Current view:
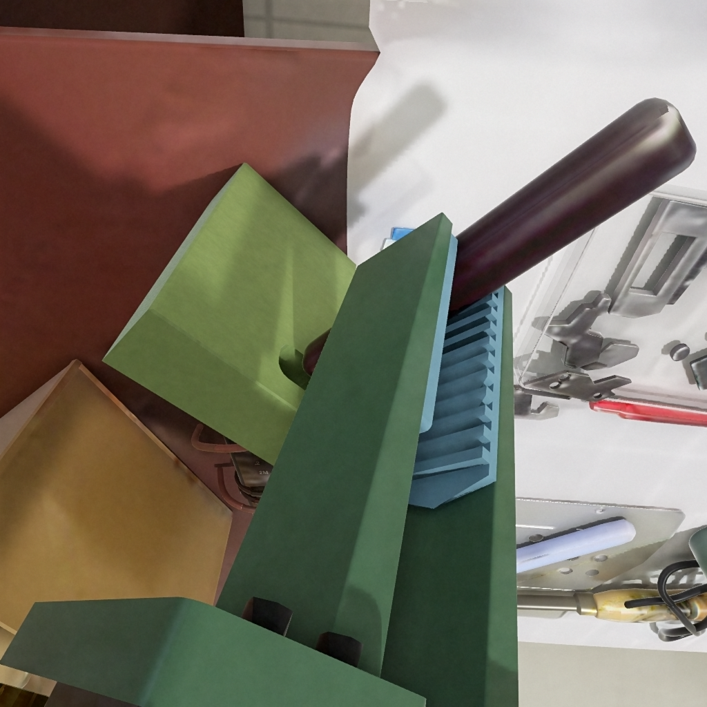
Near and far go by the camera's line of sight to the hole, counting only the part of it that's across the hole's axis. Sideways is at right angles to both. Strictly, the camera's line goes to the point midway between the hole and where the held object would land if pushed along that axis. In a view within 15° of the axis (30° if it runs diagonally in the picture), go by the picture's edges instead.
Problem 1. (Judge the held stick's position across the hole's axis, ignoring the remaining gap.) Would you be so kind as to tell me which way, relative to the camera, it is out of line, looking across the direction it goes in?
Away from the camera
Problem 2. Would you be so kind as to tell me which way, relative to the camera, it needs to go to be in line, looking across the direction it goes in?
Toward the camera
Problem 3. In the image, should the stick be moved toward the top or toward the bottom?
Top
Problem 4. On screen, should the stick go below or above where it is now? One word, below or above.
above
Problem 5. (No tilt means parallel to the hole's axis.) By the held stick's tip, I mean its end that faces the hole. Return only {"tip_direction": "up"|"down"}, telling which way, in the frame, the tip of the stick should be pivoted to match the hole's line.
{"tip_direction": "down"}
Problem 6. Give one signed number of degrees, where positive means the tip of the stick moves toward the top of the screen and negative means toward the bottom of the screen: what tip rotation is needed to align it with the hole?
-2
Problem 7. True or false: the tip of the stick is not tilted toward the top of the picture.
False
